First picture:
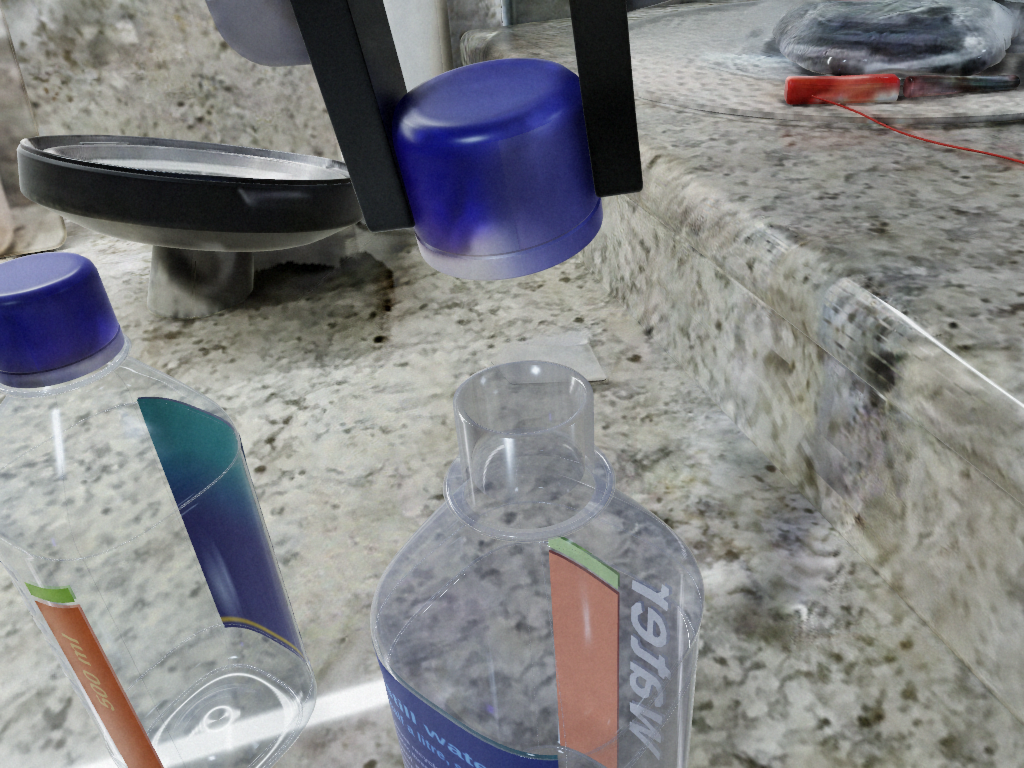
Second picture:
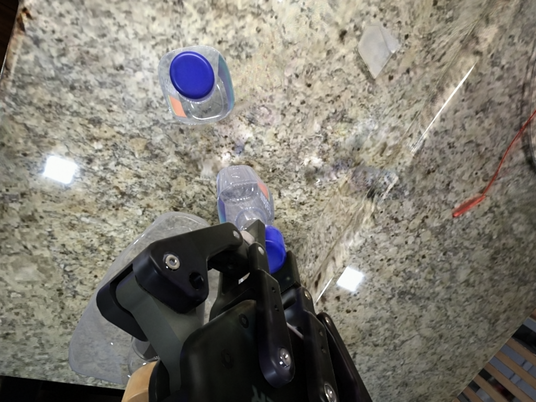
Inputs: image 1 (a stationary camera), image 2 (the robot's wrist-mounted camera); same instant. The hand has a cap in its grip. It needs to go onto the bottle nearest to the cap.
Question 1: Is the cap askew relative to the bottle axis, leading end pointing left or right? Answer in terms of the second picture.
Right
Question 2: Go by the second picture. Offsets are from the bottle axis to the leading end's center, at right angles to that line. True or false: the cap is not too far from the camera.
True
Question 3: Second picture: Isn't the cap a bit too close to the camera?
Yes
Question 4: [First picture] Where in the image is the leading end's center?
x=510, y=228
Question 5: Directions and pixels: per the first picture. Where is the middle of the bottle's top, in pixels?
x=522, y=396
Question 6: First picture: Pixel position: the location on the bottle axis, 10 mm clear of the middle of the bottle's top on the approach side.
x=519, y=348
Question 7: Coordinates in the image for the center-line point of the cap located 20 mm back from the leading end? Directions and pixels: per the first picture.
x=486, y=112
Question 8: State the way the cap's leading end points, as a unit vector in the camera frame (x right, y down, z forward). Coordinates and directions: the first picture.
[0.18, 0.74, 0.64]
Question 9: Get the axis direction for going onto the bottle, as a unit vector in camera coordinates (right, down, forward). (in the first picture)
[0.07, 0.84, 0.54]
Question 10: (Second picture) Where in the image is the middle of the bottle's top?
x=253, y=230
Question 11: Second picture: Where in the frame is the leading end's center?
x=264, y=242
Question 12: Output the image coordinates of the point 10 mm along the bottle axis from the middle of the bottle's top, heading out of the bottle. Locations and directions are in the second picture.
x=255, y=235
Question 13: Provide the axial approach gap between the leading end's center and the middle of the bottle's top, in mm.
29.7 mm
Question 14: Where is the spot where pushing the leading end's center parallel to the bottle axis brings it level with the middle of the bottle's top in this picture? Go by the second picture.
x=258, y=226
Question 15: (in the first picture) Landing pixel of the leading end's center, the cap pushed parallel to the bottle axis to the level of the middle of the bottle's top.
x=521, y=379
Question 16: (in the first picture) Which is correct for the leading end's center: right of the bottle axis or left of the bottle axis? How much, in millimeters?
0.0 mm
